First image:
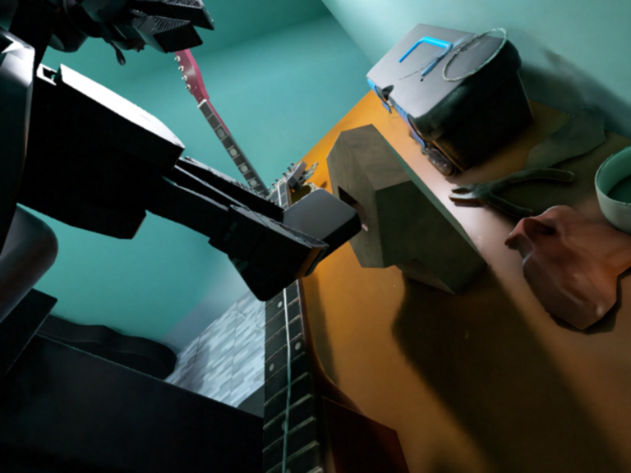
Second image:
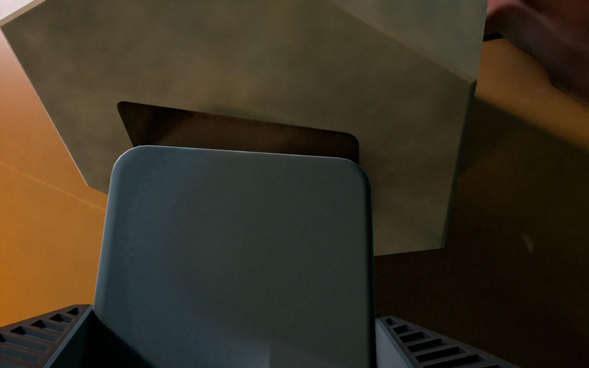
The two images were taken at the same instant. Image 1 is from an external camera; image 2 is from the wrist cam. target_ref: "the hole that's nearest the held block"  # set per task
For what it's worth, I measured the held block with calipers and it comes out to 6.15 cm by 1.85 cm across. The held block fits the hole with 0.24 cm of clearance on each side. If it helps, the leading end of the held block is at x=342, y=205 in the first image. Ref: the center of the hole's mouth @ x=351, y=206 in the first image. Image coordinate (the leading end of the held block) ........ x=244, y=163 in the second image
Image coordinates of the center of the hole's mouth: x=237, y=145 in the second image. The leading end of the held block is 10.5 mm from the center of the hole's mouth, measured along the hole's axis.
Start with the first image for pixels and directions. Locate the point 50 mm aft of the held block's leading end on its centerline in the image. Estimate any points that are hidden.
x=296, y=238
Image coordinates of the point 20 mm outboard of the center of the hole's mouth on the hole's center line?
x=330, y=213
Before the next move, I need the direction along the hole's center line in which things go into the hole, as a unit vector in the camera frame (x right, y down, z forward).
[0.94, -0.29, 0.16]
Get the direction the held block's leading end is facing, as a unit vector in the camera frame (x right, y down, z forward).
[0.79, -0.58, 0.22]
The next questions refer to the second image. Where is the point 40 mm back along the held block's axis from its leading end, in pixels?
x=235, y=324
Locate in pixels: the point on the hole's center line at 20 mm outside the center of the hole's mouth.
x=213, y=205
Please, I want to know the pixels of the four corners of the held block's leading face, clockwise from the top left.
x=128, y=140, x=359, y=155, x=346, y=183, x=136, y=170
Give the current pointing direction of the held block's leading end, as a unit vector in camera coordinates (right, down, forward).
[0.02, -0.92, 0.39]
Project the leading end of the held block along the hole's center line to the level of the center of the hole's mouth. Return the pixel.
x=256, y=132
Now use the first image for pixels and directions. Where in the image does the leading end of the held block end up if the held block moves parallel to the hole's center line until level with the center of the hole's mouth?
x=353, y=202
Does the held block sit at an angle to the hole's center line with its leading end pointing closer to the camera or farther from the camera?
Farther
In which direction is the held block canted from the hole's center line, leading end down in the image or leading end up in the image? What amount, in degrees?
Up, 18°
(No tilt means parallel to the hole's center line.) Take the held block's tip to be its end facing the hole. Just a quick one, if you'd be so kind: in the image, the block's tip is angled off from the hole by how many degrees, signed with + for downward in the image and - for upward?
-18°
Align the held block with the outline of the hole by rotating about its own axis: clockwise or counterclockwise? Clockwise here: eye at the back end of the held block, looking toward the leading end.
Counterclockwise
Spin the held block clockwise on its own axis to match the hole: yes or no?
No
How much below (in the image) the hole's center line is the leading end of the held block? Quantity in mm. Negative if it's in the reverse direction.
-4
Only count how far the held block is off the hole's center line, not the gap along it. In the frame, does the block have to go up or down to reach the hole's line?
It has to go down in the frame.
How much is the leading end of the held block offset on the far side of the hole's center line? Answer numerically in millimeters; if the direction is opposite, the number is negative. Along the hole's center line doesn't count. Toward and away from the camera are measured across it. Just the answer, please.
-8
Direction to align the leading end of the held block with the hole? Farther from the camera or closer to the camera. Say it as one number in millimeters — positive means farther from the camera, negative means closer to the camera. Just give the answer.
8
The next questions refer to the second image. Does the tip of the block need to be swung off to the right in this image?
Yes.
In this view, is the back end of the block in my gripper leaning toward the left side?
No
